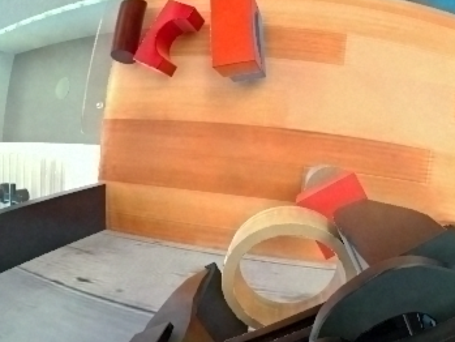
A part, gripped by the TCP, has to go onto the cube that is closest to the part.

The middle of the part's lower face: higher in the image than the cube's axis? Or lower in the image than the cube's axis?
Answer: lower

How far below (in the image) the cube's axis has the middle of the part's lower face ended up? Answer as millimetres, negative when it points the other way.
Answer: 9.7

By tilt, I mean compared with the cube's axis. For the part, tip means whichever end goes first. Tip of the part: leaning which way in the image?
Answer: Left

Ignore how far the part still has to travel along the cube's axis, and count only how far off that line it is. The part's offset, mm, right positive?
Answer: -20.9 mm

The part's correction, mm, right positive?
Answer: 20.9 mm

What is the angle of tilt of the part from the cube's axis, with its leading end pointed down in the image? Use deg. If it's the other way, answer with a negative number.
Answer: -9

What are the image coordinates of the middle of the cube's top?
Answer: (340, 217)

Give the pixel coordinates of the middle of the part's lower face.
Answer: (288, 262)

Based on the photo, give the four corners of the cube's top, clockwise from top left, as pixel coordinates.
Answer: (294, 203), (354, 171), (384, 230), (325, 261)

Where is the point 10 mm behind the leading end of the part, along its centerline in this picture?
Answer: (289, 278)

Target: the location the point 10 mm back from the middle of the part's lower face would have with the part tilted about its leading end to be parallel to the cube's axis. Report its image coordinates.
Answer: (286, 273)

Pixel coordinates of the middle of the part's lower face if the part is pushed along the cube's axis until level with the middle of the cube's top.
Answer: (292, 239)
